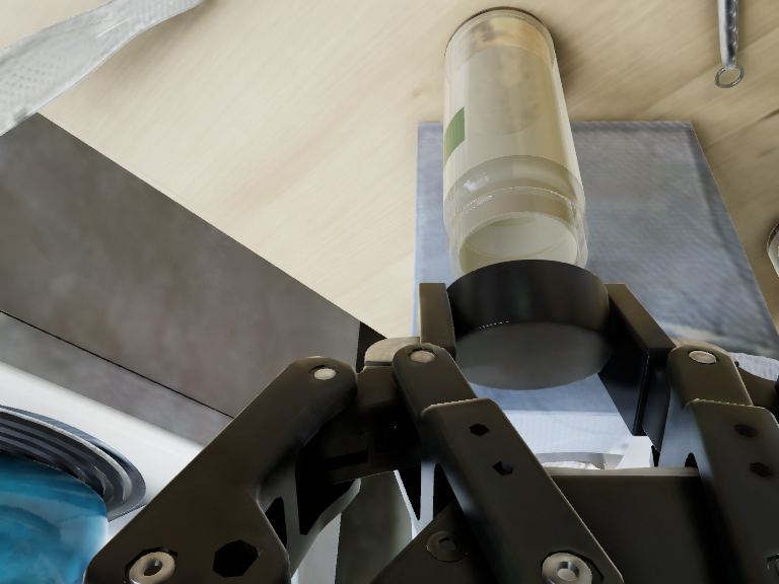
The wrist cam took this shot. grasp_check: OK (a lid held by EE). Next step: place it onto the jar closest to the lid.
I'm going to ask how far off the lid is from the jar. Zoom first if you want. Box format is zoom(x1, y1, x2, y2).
zoom(360, 150, 620, 410)
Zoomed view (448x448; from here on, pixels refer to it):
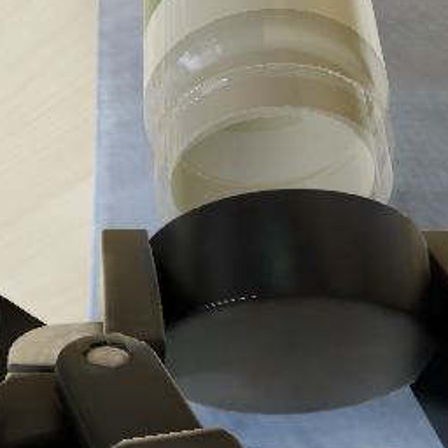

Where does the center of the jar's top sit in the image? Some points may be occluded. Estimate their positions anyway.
[272, 192]

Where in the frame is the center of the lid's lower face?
[279, 264]

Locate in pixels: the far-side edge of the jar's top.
[279, 265]

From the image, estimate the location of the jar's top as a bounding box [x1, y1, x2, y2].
[155, 106, 392, 265]

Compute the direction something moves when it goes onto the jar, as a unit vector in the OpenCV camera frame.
[0.05, -0.76, 0.64]

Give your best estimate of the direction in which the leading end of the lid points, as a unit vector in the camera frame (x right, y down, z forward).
[0.04, -0.86, 0.51]

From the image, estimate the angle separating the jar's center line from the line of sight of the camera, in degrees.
48°

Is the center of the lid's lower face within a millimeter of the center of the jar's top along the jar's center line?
no

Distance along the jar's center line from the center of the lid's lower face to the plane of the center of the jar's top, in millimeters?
14 mm

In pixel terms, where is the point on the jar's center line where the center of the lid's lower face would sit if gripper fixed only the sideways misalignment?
[279, 264]

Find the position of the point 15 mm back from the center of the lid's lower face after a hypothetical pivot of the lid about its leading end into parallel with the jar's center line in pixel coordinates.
[288, 348]

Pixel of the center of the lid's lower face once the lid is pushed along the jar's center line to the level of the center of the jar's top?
[272, 192]

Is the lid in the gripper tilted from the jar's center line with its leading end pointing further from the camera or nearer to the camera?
nearer

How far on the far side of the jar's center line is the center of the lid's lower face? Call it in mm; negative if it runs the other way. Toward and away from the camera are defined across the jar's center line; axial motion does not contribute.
0

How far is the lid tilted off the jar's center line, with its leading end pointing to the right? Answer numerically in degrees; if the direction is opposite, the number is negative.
+1
